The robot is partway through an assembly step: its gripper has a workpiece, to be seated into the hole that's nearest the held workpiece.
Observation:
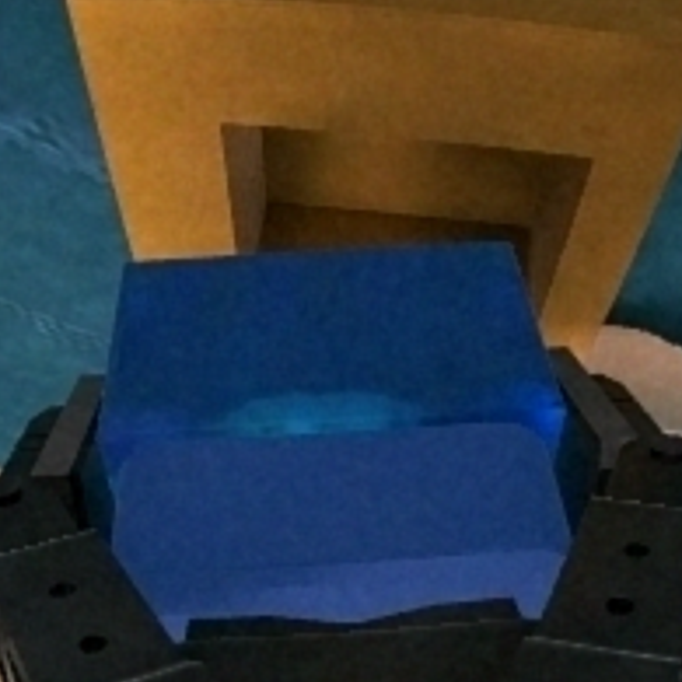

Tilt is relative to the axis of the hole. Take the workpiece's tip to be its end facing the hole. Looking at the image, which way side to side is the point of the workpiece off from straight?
Left
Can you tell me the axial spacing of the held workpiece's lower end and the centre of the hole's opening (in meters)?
0.0364 m
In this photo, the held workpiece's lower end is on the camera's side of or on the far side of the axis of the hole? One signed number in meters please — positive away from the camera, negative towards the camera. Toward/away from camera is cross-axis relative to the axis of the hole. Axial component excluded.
-0.0049
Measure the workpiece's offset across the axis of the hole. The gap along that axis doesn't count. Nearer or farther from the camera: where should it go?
farther
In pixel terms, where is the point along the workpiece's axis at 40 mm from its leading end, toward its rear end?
(338, 578)
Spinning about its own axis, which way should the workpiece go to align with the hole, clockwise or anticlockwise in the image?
It should go clockwise.
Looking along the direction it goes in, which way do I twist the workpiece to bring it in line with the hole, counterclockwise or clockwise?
Twist it 2° clockwise.
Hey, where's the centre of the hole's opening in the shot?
(396, 248)
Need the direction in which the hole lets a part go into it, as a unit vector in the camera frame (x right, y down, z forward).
[0.10, -0.84, 0.53]
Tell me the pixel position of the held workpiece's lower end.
(323, 392)
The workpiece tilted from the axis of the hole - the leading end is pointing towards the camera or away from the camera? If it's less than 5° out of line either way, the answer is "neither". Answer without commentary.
away
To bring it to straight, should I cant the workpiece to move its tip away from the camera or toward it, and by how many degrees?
Tip toward the camera, 19°
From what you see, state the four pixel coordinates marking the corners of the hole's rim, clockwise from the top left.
(219, 122), (595, 158), (530, 346), (244, 318)
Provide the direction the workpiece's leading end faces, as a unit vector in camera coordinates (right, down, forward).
[-0.07, -0.64, 0.77]
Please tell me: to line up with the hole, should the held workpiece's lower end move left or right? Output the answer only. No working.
right
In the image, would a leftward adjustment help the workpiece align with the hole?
No
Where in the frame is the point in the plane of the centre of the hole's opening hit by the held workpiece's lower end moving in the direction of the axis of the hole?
(344, 228)
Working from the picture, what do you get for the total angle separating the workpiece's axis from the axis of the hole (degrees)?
21°
